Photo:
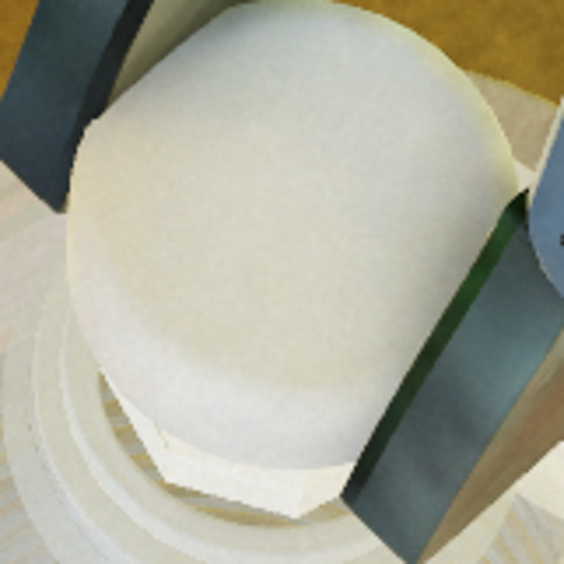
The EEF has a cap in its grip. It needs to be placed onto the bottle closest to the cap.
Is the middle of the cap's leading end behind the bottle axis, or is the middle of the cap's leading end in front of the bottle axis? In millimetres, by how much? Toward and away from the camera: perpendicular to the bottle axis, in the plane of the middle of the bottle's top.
behind, 0.1 mm
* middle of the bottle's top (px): (279, 317)
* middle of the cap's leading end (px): (291, 255)
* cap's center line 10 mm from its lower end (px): (295, 205)
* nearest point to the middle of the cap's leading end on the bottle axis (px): (290, 257)
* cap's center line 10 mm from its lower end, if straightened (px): (299, 205)
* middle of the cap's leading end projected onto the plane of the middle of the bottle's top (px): (280, 316)
